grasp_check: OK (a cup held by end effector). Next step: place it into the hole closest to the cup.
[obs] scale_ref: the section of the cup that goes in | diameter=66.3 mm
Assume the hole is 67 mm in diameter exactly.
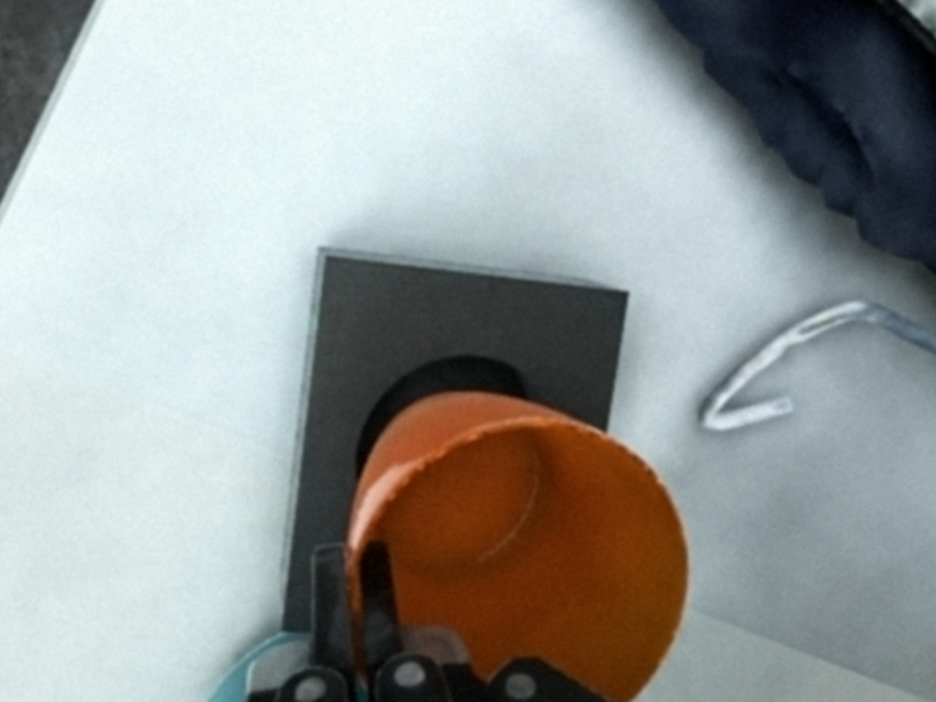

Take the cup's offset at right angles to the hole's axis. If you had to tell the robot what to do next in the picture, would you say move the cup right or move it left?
I'd say move it right.
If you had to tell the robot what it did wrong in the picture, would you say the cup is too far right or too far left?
I'd say it's too far left.
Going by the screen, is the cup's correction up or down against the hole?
The correction is up on the screen.
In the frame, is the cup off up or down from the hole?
down
